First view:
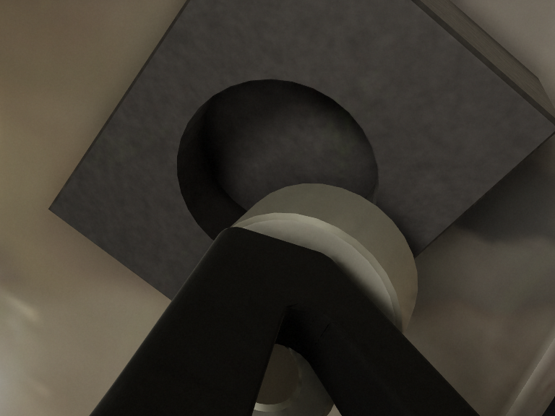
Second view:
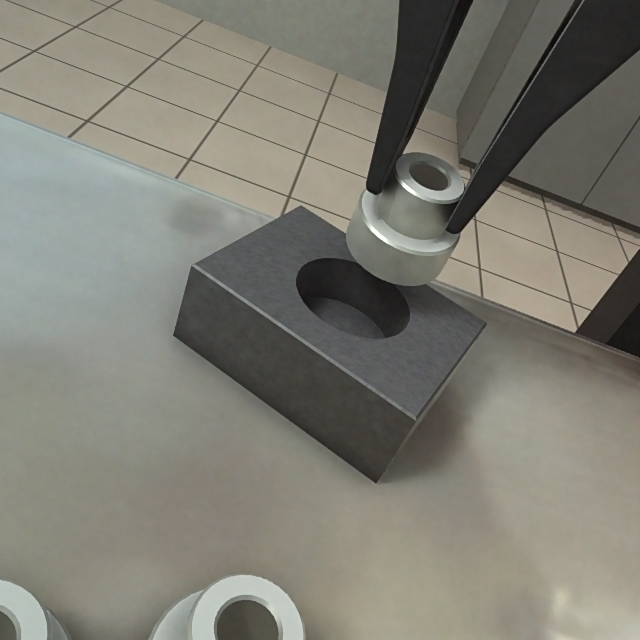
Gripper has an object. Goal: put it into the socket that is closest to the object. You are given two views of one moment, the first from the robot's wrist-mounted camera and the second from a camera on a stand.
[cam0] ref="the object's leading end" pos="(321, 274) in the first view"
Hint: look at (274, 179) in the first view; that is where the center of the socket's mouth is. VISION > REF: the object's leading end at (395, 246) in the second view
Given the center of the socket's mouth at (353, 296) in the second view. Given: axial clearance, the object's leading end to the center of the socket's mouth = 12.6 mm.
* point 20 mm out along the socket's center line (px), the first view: (246, 238)
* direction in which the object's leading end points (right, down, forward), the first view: [0.36, -0.36, 0.86]
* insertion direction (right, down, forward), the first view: [0.20, -0.45, 0.87]
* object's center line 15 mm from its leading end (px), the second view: (414, 207)
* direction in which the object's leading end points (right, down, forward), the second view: [-0.26, 0.62, 0.74]
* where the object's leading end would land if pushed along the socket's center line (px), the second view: (378, 280)
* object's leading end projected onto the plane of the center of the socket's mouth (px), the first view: (331, 234)

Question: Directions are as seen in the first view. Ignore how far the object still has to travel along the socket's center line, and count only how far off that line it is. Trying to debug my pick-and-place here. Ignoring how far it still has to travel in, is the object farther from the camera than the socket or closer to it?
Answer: Farther

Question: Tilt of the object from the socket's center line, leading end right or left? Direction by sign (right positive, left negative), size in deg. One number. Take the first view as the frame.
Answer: 10

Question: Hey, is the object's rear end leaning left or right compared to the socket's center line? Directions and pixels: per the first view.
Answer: left

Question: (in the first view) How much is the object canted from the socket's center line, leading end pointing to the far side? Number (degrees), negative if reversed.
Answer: 1
